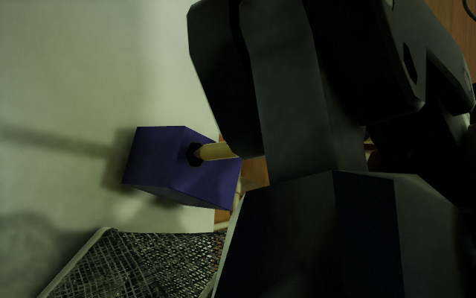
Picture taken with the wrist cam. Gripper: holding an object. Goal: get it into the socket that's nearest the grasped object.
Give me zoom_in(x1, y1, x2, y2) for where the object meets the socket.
zoom_in(160, 120, 260, 220)
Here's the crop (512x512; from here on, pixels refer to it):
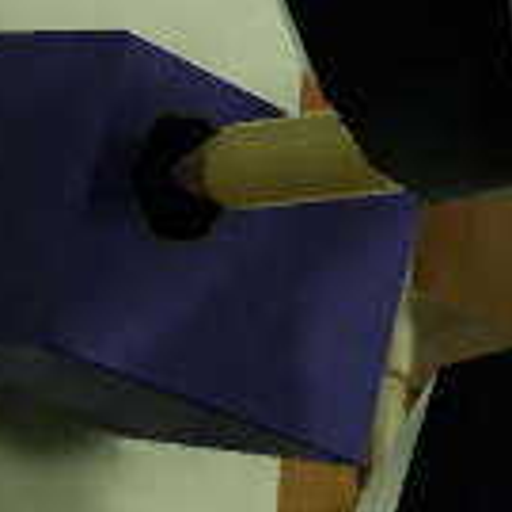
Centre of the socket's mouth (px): (182, 178)
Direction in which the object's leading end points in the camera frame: [-0.65, 0.08, 0.75]
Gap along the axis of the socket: 0.9 mm
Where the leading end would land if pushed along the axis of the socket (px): (160, 176)

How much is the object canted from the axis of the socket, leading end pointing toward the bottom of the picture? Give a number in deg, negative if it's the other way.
5.4

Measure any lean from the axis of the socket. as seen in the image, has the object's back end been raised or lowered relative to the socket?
it's been raised.

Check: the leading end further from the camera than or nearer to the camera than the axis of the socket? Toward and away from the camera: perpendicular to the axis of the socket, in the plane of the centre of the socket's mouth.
Nearer

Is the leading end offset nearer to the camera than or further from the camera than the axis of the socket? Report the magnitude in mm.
2.9 mm nearer

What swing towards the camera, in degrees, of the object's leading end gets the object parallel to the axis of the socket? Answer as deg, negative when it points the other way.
7.6

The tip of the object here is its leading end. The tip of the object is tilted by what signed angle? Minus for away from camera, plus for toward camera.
-7.6°
